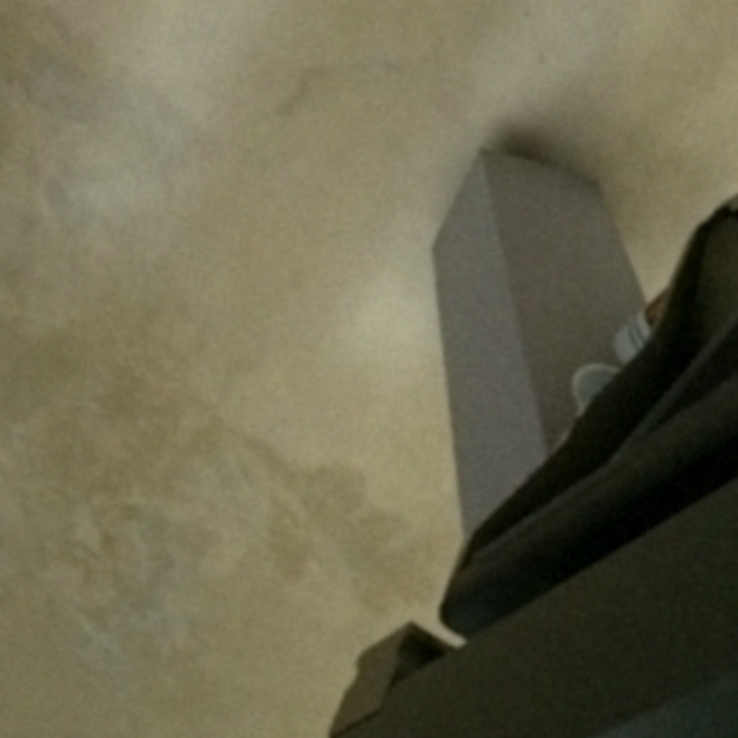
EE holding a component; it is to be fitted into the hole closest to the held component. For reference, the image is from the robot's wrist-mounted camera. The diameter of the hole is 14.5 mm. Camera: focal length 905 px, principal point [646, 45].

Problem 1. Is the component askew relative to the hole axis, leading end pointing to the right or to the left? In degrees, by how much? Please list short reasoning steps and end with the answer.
Leading end at [634, 358]
10 mm back along its center line: [671, 323]
If it were straight, that would be at [659, 316]
The difference has a component of 13.6 px to the right
At about 5.77 px/mm, that's 13.6 / 5.77 = 2.4 mm
Its back end leans asin(2.4 / 10) = 14° that way, so its leading end points to the left
Final answer: left, 14 deg
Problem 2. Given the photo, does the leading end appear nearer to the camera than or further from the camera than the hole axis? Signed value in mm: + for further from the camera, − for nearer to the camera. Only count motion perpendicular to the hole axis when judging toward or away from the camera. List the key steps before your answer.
Leading end at [634, 358], hole at [614, 400]
Gap along the axis ≈ 4.7 mm
Pushed straight in, it lands at [623, 378]
Its miss has a component of 23.0 px further from the camera
Scale that way ≈ 3.47 px/mm
Offset = 23.0 / 3.47 = 6.6 mm
Final answer: +6.6
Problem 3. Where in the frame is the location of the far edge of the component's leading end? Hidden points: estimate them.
[642, 345]
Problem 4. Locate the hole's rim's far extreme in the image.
[627, 378]
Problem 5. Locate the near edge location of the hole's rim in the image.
[600, 423]
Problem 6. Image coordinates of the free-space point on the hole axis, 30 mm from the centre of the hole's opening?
[695, 266]
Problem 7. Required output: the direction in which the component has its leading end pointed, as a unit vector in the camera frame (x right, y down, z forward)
[-0.65, 0.71, 0.27]
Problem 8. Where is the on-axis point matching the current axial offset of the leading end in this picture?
[626, 380]
